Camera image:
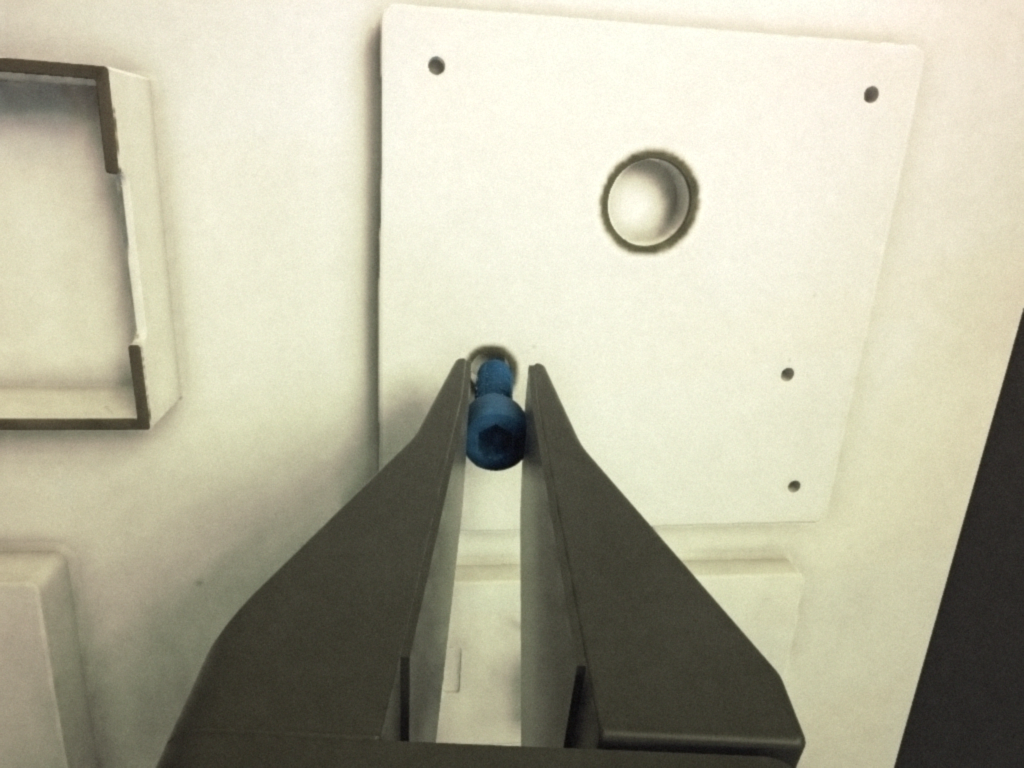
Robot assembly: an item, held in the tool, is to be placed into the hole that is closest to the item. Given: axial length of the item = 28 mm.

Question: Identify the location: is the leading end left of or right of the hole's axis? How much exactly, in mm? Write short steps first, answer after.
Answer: Leading end at [494, 376], hole at [490, 372]
Gap along the axis ≈ 1.6 mm
Pushed straight in, it lands at [494, 373]
Its miss has a component of 2.6 px right
Scale that way ≈ 4.55 px/mm
Offset = 2.6 / 4.55 = 0.6 mm
Answer: 0.6 mm right
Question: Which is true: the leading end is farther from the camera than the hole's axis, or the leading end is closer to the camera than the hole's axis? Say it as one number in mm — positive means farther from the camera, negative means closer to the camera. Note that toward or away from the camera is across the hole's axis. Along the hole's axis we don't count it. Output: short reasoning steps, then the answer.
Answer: Leading end at [494, 376], hole at [490, 372]
Gap along the axis ≈ 1.6 mm
Pushed straight in, it lands at [494, 373]
Its miss has a component of 2.4 px farther from the camera
Scale that way ≈ 4.31 px/mm
Offset = 2.4 / 4.31 = 0.6 mm
Answer: 0.6
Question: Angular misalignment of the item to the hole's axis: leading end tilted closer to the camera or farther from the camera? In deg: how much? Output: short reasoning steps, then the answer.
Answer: Leading end at [494, 376]
20 mm back along its center line: [495, 422]
If it were straight, that would be at [506, 407]
The difference has a component of 10.2 px farther from the camera
At about 4.82 px/mm, that's 10.2 / 4.82 = 2.1 mm
Its rear end leans asin(2.1 / 20) = 6° that way, so its leading end points closer to the camera
Answer: 6° closer
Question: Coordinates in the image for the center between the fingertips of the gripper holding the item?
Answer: [501, 388]
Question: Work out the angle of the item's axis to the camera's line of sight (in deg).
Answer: 27
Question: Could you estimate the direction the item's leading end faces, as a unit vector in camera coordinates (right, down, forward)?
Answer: [-0.02, -0.46, 0.89]
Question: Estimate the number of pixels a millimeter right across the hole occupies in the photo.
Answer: 4.6
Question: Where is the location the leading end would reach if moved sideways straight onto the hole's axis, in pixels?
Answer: [491, 374]
